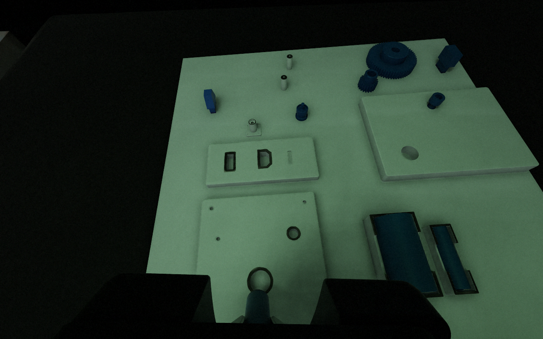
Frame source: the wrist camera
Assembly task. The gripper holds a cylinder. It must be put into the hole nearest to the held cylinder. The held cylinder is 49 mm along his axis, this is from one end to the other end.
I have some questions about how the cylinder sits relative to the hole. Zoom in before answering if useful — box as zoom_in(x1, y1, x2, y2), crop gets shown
zoom_in(200, 219, 320, 339)
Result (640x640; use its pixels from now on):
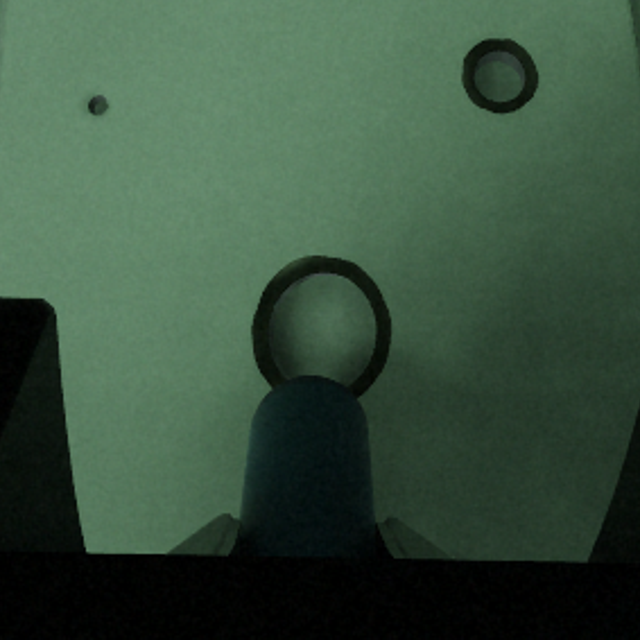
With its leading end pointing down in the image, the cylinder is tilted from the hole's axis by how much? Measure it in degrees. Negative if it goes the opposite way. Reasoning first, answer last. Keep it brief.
Leading end at [309, 435]
20 mm back along its center line: [307, 519]
If it were straight, that would be at [293, 444]
The difference has a component of 76.5 px down in the image
At about 9.78 px/mm, that's 76.5 / 9.78 = 7.8 mm
Its tail end leans asin(7.8 / 20) = 23° that way, so its leading end points up in the image
Answer: -23
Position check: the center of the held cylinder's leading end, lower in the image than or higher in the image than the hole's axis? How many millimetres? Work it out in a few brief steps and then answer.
Leading end at [309, 435], hole at [322, 332]
Gap along the axis ≈ 23.8 mm
Pushed straight in, it lands at [323, 426]
Its miss has a component of 94.1 px down in the image
Scale that way ≈ 7.31 px/mm
Offset = 94.1 / 7.31 = 12.9 mm
Answer: 12.9 mm lower
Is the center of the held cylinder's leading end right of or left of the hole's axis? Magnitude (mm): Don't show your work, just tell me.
0.6 mm right
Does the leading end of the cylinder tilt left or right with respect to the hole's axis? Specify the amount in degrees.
5° left
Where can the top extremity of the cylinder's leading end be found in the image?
[310, 373]
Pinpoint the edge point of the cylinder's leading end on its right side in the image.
[368, 432]
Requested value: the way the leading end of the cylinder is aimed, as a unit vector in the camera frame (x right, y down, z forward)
[-0.05, 0.07, 1.00]
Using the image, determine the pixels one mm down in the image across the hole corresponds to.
7.1
